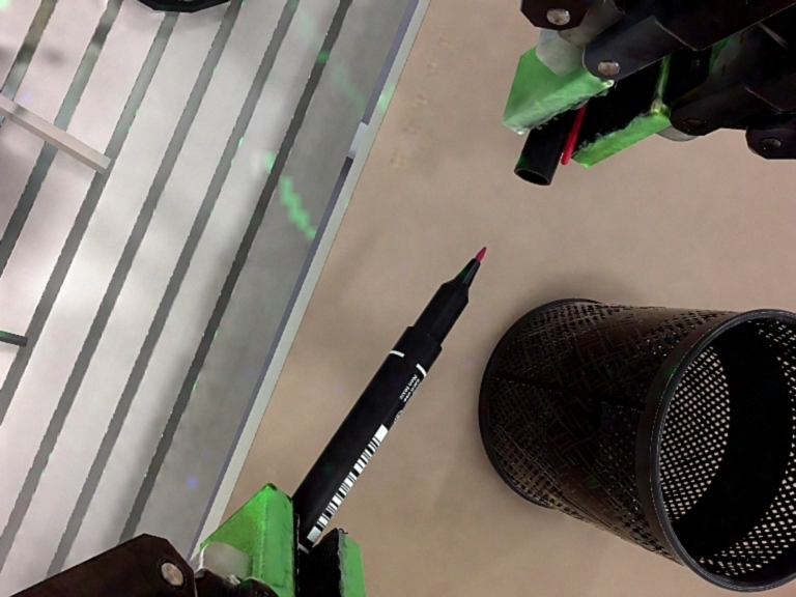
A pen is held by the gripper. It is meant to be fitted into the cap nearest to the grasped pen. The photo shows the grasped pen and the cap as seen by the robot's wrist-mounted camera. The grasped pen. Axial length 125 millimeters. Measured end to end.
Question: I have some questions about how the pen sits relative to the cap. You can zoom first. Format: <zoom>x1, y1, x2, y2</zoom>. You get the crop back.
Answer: <zoom>390, 60, 680, 350</zoom>
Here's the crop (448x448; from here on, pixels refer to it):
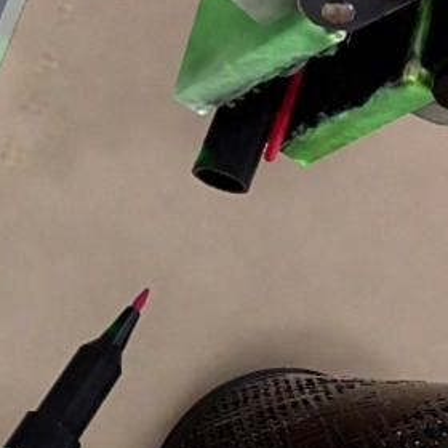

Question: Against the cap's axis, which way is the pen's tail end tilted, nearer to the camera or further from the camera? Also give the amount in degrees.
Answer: nearer, 13°

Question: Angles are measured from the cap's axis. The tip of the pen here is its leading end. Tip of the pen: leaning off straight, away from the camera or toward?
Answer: Away

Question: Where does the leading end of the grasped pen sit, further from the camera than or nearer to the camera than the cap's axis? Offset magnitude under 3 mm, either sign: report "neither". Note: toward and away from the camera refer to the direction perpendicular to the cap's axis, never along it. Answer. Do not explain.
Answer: nearer

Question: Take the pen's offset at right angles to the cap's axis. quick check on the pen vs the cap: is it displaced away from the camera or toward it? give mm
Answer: toward the camera, 5 mm

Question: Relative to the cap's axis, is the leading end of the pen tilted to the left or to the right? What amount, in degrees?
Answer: right, 11°
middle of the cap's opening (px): (220, 180)
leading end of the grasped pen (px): (148, 288)
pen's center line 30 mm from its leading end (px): (56, 426)
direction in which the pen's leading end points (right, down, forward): [0.54, -0.78, 0.32]
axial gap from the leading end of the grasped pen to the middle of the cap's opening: 0.024 m
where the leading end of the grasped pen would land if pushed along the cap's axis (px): (197, 163)
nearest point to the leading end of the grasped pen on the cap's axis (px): (172, 304)
